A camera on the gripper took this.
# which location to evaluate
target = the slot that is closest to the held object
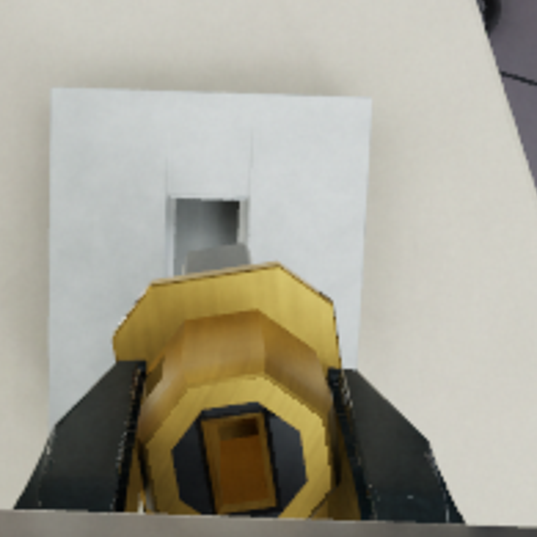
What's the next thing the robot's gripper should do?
Swing the held object's back end 5° up in the image, pivoting on its leading end. Turn it 11° clockwise, as seen from its back end. Shift the held object 3.6 mm left and 3.2 mm up in the image. Then push it straight in.
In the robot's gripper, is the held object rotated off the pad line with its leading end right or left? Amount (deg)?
0°
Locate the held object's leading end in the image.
(228, 328)
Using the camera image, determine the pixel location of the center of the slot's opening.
(205, 280)
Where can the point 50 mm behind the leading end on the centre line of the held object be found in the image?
(237, 443)
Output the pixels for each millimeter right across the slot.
5.6
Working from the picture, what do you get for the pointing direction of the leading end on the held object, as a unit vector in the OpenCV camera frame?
[0.01, -0.28, 0.96]
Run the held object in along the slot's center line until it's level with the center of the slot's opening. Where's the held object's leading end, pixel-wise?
(225, 298)
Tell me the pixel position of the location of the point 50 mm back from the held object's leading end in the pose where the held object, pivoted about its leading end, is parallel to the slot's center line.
(236, 404)
